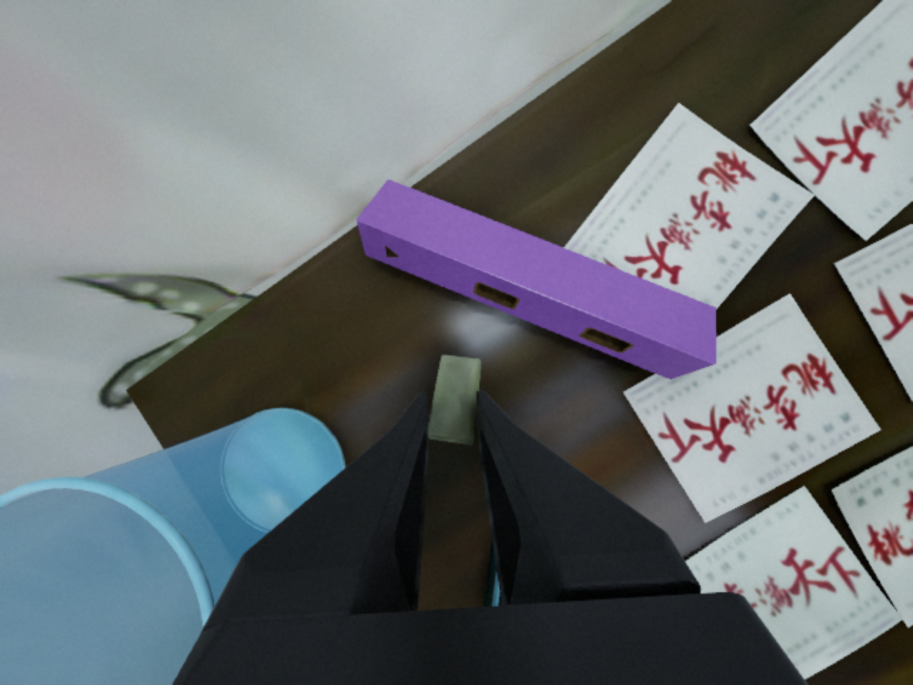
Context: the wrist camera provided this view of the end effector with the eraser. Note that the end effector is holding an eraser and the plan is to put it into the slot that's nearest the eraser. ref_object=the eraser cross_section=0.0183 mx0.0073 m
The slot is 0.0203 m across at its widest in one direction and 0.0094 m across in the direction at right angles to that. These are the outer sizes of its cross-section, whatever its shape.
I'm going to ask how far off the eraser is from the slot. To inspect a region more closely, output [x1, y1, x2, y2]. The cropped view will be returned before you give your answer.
[310, 220, 580, 490]
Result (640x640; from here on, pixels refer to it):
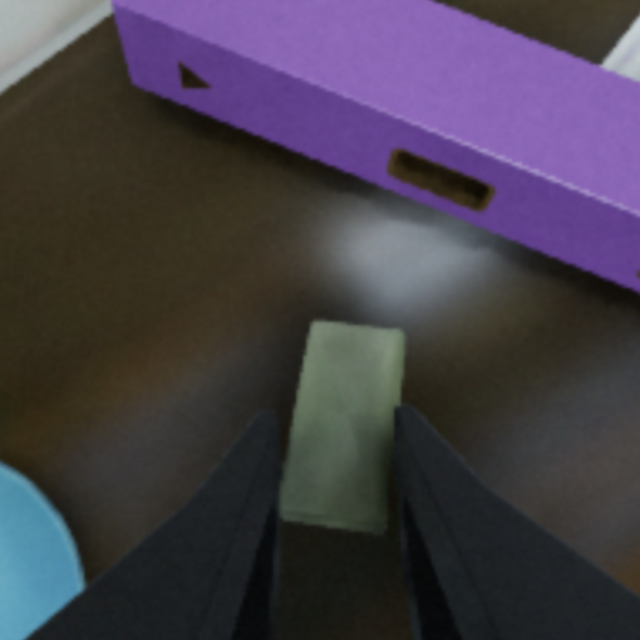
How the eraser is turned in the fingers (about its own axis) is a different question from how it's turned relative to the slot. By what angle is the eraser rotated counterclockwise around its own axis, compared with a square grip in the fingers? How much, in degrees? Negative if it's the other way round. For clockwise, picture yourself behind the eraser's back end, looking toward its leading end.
0.2
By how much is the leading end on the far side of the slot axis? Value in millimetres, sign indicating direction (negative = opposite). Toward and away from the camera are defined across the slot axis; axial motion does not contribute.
4.1
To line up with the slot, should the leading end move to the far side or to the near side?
near side
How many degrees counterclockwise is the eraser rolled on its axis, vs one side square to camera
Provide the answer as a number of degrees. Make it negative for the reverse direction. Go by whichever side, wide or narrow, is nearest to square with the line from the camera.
3.0
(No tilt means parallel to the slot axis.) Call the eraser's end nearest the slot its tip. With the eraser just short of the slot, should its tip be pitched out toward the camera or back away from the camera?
Out toward the camera
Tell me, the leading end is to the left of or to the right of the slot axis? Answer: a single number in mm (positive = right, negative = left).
-3.4
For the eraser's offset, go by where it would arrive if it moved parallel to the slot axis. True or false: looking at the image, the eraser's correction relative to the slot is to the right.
True
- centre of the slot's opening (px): (439, 180)
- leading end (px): (358, 331)
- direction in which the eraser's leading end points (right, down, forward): [0.14, -0.85, 0.51]
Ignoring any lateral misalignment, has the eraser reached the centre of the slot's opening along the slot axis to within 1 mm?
no
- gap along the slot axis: 36.6 mm
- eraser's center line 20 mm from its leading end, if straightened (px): (318, 426)
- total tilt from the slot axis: 14.6 deg
